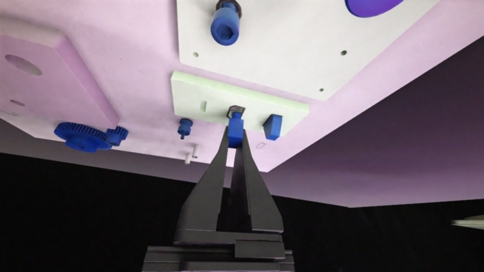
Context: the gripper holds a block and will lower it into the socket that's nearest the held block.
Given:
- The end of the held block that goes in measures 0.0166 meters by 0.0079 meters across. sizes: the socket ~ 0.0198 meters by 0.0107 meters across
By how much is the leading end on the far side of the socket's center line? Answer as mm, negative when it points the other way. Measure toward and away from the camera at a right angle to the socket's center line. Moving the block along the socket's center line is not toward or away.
0
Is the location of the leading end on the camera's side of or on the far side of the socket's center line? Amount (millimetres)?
0 mm
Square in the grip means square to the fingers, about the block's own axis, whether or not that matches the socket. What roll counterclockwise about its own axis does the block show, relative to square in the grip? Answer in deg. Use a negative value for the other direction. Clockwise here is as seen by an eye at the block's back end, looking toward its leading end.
+6
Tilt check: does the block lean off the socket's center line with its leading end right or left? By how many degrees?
left, 1 deg
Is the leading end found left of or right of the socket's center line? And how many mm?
right, 1 mm
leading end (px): (235, 117)
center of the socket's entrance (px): (235, 113)
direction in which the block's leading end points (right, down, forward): [0.04, -0.87, 0.49]
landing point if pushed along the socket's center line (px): (235, 113)
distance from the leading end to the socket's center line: 1 mm
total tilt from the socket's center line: 2 deg
